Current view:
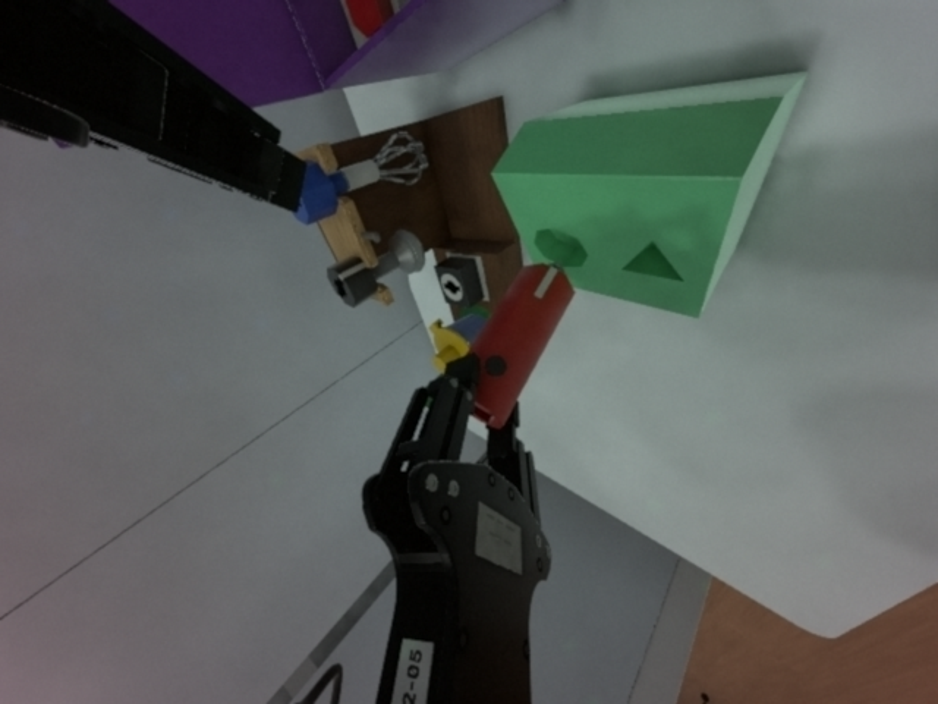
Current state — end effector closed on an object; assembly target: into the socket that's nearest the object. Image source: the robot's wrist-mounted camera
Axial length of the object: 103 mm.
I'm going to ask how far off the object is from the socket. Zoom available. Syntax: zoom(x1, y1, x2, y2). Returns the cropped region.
zoom(400, 170, 700, 470)
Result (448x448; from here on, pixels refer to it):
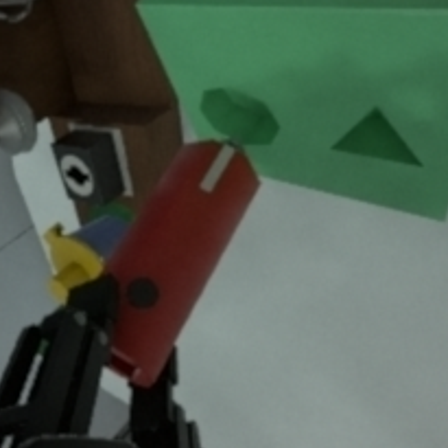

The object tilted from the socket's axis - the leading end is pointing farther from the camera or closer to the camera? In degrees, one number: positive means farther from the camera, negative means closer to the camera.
14

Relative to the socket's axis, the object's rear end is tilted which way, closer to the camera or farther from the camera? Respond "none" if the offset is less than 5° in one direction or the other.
Closer

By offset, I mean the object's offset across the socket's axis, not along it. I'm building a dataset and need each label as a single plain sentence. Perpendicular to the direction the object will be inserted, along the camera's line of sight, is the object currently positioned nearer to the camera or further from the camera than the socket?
It is positioned nearer to the camera.
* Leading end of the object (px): (232, 147)
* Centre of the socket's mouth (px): (237, 118)
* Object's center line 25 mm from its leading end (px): (206, 190)
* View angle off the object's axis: 49°
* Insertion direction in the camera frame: [0.51, -0.85, 0.12]
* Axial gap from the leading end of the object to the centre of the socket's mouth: 16.0 mm
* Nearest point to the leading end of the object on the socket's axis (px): (220, 148)
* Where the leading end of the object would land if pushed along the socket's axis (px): (250, 116)
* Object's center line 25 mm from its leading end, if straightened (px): (203, 197)
